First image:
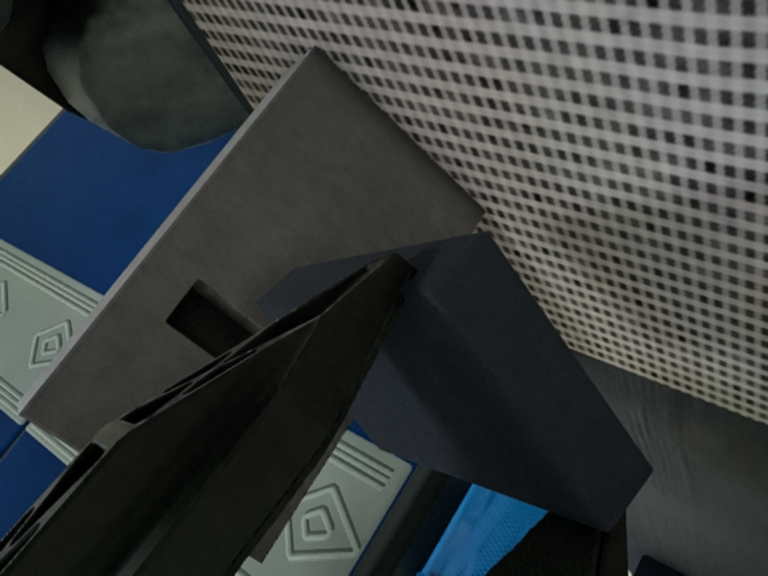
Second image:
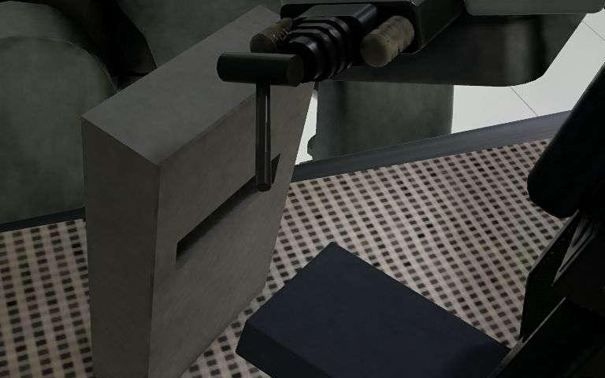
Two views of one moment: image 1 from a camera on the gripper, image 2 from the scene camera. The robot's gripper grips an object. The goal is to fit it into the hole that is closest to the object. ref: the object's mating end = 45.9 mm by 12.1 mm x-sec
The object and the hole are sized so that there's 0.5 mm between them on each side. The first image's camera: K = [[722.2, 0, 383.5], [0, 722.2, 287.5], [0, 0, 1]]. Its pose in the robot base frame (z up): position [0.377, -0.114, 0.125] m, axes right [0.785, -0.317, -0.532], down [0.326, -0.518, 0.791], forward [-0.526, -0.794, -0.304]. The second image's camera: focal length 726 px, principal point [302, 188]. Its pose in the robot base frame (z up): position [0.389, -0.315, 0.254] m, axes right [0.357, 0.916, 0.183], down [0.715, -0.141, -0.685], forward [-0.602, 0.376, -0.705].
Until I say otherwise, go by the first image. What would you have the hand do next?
Twist the object 12° counterclockwise, as seen from its back end. Move the object 0.0018 m down in the image and 0.0103 m towards the camera. Then guide it straight in.
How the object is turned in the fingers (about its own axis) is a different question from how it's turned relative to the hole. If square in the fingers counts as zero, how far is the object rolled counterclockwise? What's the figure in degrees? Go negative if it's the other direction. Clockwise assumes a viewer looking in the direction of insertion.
-6
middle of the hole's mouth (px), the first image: [256, 355]
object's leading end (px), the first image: [338, 360]
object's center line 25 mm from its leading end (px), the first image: [389, 369]
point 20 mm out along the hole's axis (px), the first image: [283, 360]
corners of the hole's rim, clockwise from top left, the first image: [198, 278], [339, 385], [311, 427], [164, 321]
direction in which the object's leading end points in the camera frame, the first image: [-0.45, 0.02, 0.89]
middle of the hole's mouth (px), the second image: [230, 210]
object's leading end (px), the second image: [286, 292]
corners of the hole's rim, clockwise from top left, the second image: [177, 243], [280, 152], [273, 182], [174, 273]
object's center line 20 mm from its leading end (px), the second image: [347, 332]
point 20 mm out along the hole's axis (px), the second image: [287, 247]
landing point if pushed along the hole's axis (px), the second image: [209, 240]
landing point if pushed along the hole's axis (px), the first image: [296, 354]
